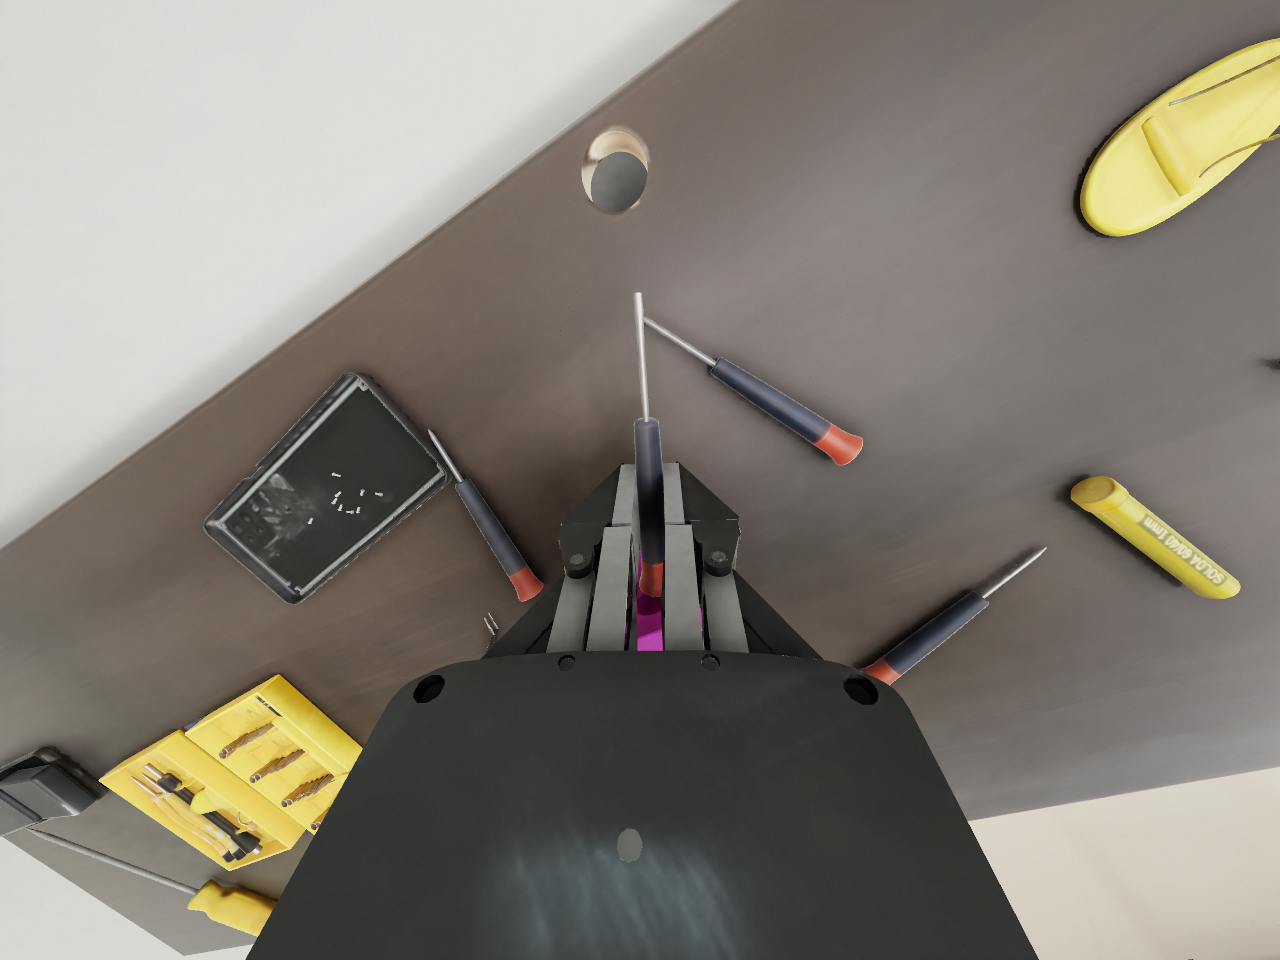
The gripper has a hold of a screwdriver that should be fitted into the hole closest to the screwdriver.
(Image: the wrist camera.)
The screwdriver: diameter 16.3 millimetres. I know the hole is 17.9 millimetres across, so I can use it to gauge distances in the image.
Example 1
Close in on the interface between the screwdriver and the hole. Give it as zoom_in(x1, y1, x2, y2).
zoom_in(570, 500, 760, 690)
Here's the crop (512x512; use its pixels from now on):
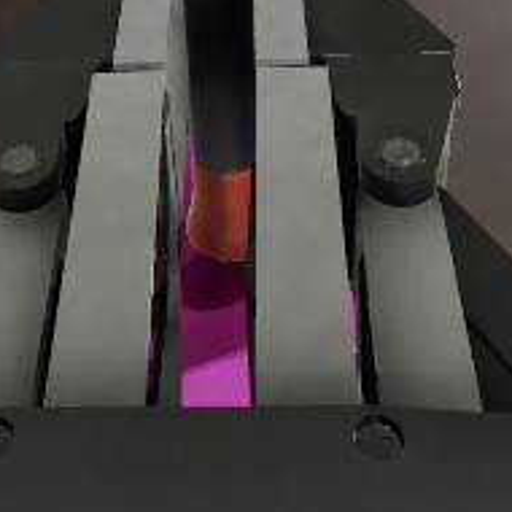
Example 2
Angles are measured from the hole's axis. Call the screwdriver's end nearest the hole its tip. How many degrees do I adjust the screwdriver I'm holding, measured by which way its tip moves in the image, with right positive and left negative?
15°
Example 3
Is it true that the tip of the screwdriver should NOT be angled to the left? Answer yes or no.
yes
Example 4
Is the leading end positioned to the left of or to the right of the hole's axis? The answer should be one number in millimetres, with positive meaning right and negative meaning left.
5
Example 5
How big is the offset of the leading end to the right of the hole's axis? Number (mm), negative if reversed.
5
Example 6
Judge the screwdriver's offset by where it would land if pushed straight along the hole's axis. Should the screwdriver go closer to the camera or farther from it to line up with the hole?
Closer
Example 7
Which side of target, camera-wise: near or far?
Far.
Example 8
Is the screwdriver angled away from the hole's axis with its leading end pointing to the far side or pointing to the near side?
Far side
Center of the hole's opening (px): [223, 272]
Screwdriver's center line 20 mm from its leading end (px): [228, 136]
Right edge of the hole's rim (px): [272, 247]
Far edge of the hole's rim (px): [211, 244]
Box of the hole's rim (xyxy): [173, 236, 274, 311]
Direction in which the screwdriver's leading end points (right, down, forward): [0.07, 0.86, 0.50]
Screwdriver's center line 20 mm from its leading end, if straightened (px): [189, 130]
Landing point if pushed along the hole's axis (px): [241, 242]
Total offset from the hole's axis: 7 mm
